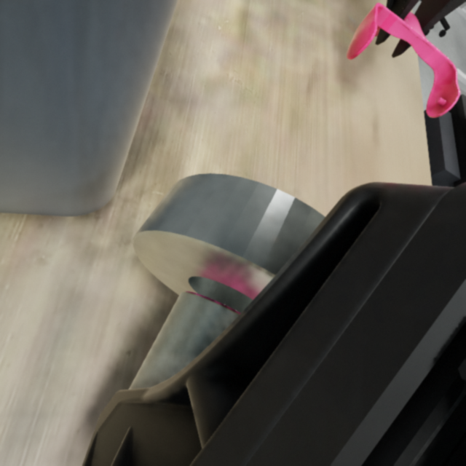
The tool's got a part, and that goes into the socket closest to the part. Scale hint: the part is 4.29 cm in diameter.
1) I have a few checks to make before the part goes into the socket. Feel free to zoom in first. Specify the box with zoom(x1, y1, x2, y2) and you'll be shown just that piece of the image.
zoom(150, 200, 320, 370)
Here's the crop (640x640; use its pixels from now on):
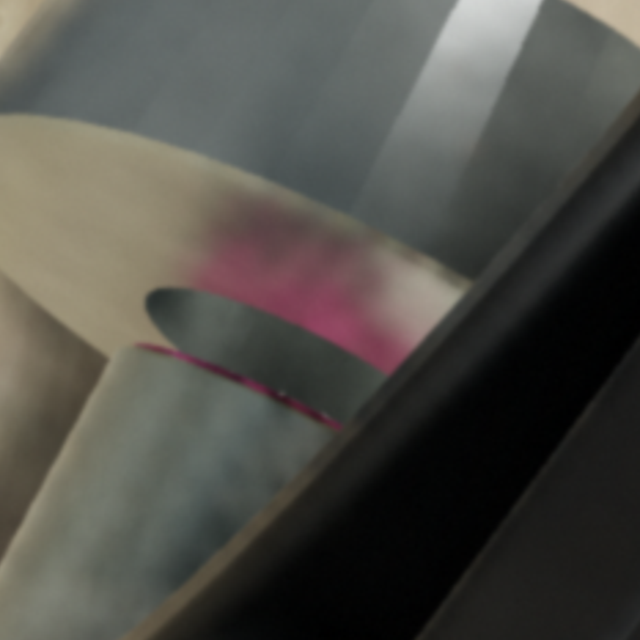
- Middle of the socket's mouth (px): (301, 385)
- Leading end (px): (280, 421)
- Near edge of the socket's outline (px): (324, 338)
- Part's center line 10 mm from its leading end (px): (244, 502)
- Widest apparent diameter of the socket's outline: 363 px
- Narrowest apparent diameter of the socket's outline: 91 px
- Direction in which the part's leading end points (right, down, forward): [0.42, -0.82, 0.38]
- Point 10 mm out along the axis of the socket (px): (263, 461)
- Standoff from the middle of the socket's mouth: 5 mm
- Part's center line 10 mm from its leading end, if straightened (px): (242, 500)
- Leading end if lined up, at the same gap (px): (282, 423)
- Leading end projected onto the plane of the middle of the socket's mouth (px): (299, 384)
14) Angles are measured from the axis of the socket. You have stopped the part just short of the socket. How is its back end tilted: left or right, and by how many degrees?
Right, 2°
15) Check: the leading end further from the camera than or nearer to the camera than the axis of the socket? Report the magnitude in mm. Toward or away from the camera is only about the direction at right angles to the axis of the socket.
0 mm
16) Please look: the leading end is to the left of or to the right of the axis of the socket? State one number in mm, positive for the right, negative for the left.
0
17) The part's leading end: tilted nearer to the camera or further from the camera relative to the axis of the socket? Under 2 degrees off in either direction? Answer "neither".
Nearer
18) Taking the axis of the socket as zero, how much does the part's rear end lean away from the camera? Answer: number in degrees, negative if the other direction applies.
5
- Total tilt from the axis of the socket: 5 degrees
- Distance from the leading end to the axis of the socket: 0 mm
